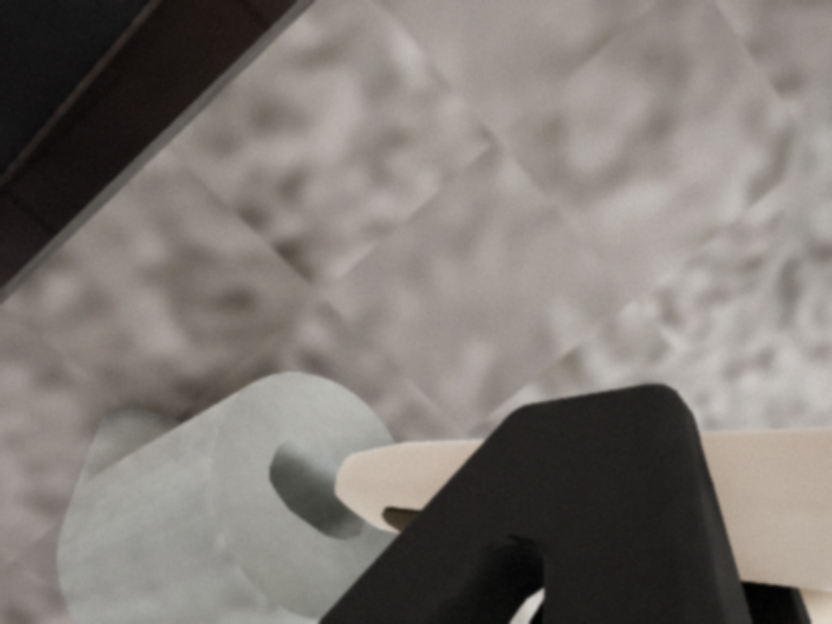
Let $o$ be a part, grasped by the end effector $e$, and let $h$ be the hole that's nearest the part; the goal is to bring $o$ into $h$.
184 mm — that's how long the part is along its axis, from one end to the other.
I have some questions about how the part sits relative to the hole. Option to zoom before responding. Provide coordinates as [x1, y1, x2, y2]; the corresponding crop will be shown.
[180, 374, 430, 624]
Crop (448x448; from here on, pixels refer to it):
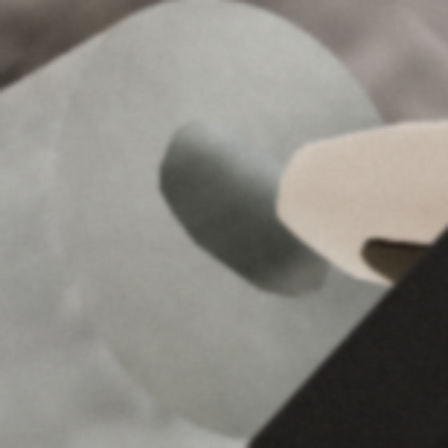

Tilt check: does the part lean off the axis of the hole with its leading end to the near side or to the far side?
Far side

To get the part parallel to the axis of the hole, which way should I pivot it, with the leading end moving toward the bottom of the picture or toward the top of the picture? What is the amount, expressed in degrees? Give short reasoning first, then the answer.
Leading end at (304, 210)
10 mm back along its center line: (422, 214)
If it were straight, that would be at (419, 164)
The difference has a component of 48.0 px toward the bottom of the picture
At about 18.79 px/mm, that's 48.0 / 18.79 = 2.6 mm
Its rear end leans asin(2.6 / 10) = 15° that way, so its leading end points toward the top of the picture
Answer: Down, 15°

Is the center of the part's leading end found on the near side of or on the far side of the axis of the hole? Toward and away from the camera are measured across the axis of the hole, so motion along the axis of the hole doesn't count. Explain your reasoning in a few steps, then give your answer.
Leading end at (304, 210), hole at (250, 209)
Gap along the axis ≈ 7.1 mm
Pushed straight in, it lands at (232, 239)
Its miss has a component of 27.9 px to the near side
Scale that way ≈ 12.76 px/mm
Offset = 27.9 / 12.76 = 2.2 mm
Answer: Near side

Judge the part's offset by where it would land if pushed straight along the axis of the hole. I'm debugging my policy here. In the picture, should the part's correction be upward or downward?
Upward

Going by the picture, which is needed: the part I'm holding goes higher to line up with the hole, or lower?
higher
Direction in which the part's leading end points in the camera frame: [-0.69, 0.11, 0.72]
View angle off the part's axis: 39°
